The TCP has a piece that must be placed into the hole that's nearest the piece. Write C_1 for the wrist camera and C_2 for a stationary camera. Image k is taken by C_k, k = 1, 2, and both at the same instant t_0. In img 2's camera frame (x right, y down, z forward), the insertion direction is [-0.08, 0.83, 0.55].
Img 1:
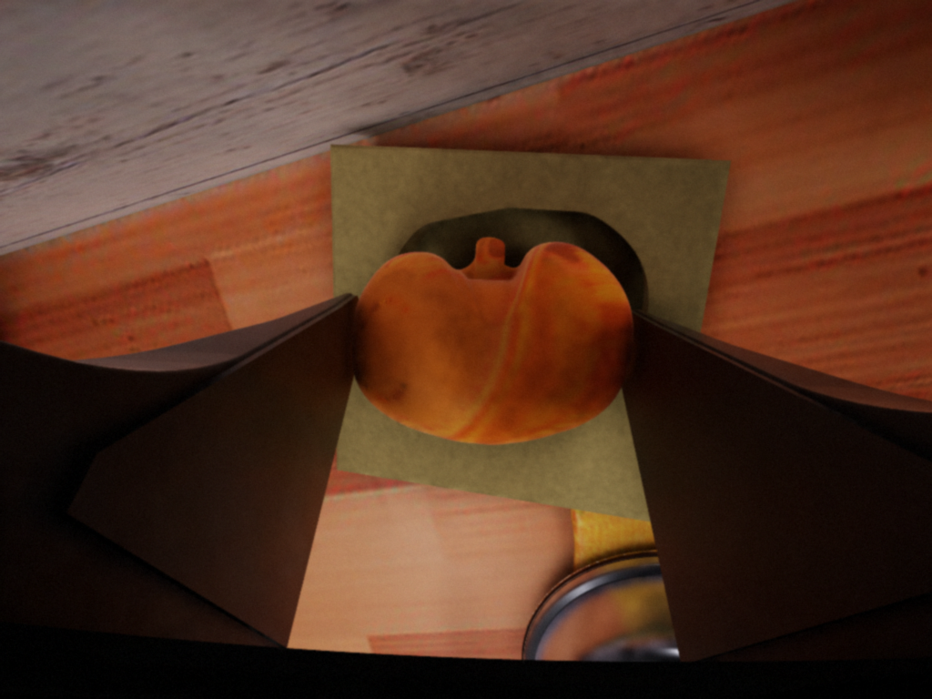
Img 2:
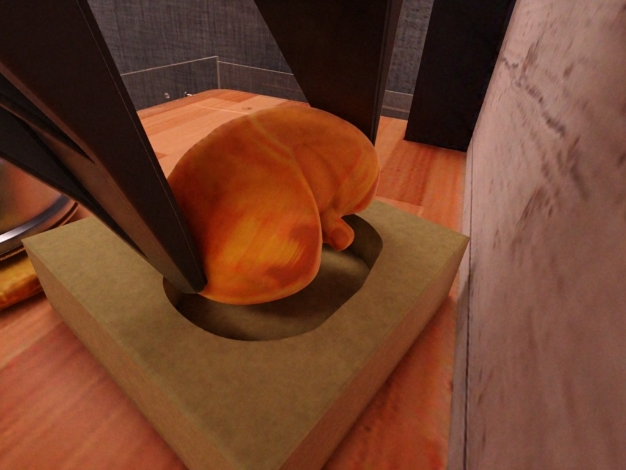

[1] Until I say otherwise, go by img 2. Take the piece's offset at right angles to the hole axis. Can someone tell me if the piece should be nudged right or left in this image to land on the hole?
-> It should be nudged right.
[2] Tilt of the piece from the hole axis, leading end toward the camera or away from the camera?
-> away
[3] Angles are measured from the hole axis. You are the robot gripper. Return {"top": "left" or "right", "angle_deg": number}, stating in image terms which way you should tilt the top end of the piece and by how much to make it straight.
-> {"top": "right", "angle_deg": 6.0}
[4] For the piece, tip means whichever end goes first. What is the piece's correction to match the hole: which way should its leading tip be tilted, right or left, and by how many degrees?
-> Left, 6.0 degrees
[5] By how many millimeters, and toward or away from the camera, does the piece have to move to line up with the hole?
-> 6 mm toward the camera.
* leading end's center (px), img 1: (489, 338)
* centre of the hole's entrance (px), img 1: (511, 309)
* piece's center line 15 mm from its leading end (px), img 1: (493, 353)
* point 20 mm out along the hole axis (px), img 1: (497, 328)
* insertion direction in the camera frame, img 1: [0.22, -0.27, 0.94]
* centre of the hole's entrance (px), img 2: (282, 250)
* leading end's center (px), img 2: (277, 211)
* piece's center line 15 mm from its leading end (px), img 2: (271, 167)
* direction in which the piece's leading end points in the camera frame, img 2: [0.02, 0.69, 0.72]
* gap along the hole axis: 9 mm
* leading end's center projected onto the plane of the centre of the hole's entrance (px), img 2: (276, 237)
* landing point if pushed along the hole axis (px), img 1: (496, 329)
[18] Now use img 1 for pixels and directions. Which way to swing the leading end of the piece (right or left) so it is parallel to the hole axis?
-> right
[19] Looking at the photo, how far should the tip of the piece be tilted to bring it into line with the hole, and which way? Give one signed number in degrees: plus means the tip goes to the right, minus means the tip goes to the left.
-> 13.6°
